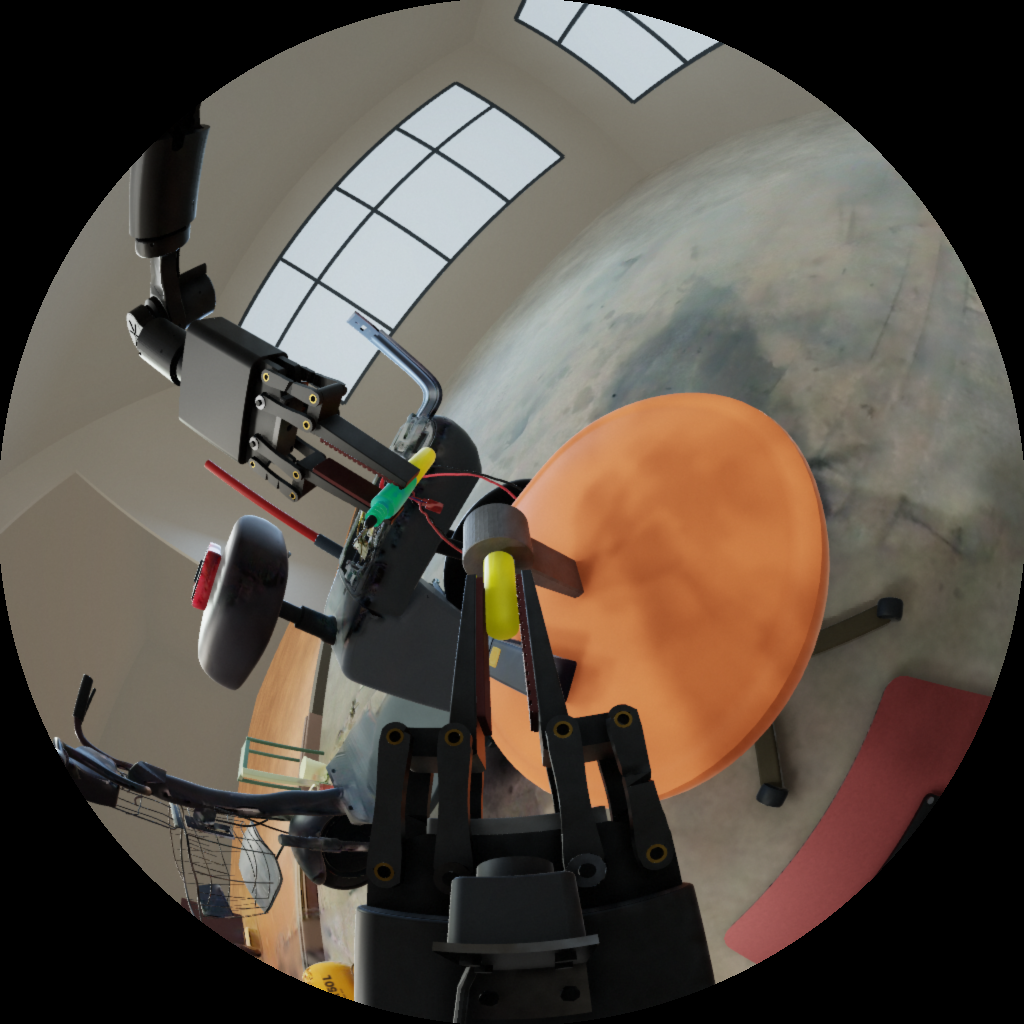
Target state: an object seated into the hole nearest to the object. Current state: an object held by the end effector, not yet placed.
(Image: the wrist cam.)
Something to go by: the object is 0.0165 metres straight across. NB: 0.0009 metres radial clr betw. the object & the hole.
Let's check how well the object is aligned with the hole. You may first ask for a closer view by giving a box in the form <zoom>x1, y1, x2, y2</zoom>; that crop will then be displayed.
<zoom>380, 520, 550, 690</zoom>
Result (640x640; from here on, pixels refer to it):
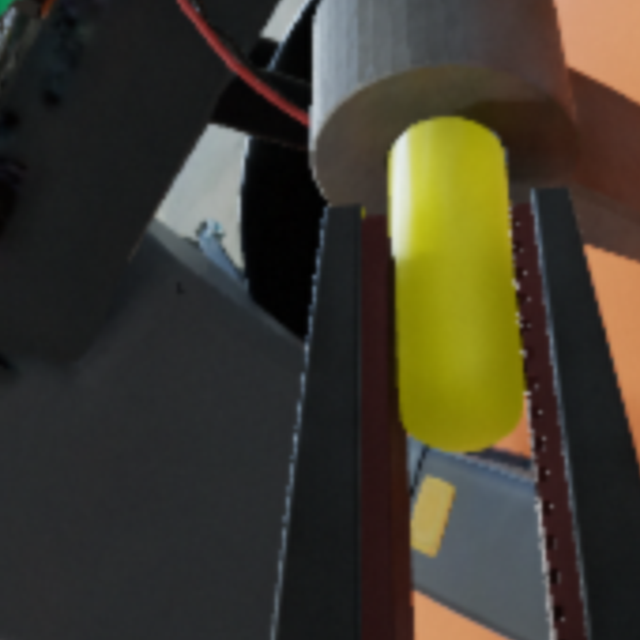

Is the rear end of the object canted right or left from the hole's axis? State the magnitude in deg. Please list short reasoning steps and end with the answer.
Leading end at [446, 159]
30 mm back along its center line: [455, 311]
If it were straight, that would be at [460, 327]
The difference has a component of 3.5 px left
At about 7.79 px/mm, that's 3.5 / 7.79 = 0.4 mm
Its rear end leans asin(0.4 / 30) = 1° that way, so its leading end points right
Answer: Left, 1°

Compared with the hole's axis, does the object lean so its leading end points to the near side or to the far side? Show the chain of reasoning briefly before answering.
Leading end at [446, 159]
30 mm back along its center line: [455, 311]
If it were straight, that would be at [460, 327]
The difference has a component of 15.2 px to the near side
At about 4.52 px/mm, that's 15.2 / 4.52 = 3.4 mm
Its rear end leans asin(3.4 / 30) = 7° that way, so its leading end points to the far side
Answer: Far side

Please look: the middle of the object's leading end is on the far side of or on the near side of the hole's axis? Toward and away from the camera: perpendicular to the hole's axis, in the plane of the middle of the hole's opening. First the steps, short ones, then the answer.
Leading end at [446, 159], hole at [446, 162]
Gap along the axis ≈ 4.0 mm
Pushed straight in, it lands at [445, 139]
Its miss has a component of 22.6 px to the near side
Scale that way ≈ 4.61 px/mm
Offset = 22.6 / 4.61 = 4.9 mm
Answer: Near side
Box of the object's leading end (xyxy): [389, 114, 504, 201]
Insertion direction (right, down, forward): [-0.08, -0.63, 0.77]
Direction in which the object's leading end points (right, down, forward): [-0.07, -0.54, 0.84]
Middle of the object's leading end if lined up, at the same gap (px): [447, 181]
